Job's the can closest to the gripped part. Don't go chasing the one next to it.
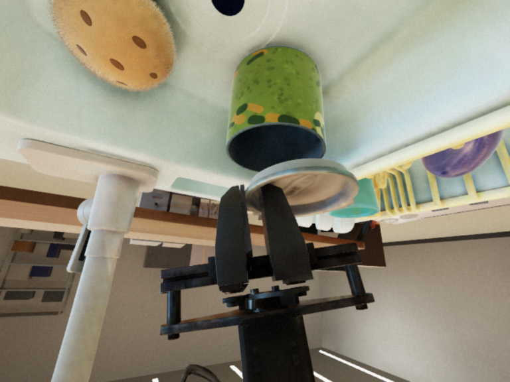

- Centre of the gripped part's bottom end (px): (298,185)
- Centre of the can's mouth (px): (275,153)
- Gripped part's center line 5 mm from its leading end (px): (299,193)
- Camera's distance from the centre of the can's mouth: 14.7 cm
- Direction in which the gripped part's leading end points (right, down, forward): [-0.05, -0.90, 0.43]
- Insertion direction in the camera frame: [0.04, -0.94, 0.34]
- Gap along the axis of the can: 0.0227 m
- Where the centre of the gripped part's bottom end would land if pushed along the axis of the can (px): (297,152)

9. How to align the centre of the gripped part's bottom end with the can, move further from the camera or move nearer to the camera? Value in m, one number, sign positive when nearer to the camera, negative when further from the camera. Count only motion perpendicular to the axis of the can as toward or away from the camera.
-0.0011

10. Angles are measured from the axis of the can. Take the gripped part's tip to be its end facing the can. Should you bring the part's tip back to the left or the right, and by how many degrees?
The right, 5.6°

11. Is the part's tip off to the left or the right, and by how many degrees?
The left, 5.6°

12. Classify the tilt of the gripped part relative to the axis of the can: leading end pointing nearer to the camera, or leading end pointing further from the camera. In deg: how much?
4.7° further
